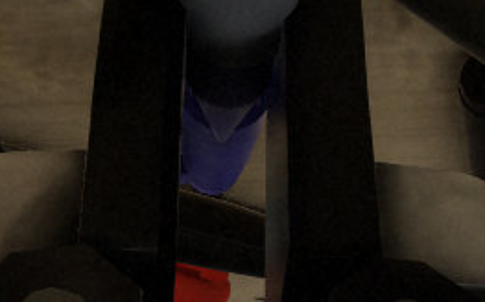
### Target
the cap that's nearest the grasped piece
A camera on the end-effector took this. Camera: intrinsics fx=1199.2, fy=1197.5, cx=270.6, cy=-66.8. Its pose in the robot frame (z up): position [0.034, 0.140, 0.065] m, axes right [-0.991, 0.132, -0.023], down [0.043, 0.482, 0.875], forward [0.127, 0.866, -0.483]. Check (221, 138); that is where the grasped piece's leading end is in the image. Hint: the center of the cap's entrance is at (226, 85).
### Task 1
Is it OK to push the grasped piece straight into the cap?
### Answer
No. Swing the grasped piece's tail end 7 degrees toward the bottom of the picture, pivoting on its leading end. Move the grasped piece 9.6 mm toward the top of the picture. Then slide it straight in.
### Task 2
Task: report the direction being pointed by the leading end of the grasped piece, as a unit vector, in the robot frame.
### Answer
[0.20, 0.98, 0.03]
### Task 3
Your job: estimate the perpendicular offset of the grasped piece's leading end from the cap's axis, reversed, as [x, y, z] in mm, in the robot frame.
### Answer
[-0.8, -0.8, -9.6]
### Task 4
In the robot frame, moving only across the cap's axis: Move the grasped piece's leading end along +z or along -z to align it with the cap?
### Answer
-z
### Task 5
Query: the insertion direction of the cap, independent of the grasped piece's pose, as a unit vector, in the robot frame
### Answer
[0.21, 0.97, -0.10]
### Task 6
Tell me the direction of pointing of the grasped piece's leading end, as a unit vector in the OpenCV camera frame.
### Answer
[-0.07, 0.50, 0.86]
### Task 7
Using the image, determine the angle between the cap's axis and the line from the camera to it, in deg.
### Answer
16
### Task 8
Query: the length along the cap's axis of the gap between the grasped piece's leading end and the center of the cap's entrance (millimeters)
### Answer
11.6
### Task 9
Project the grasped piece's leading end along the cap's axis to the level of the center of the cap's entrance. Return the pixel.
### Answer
(217, 161)
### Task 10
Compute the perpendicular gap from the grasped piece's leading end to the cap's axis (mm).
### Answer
9.7
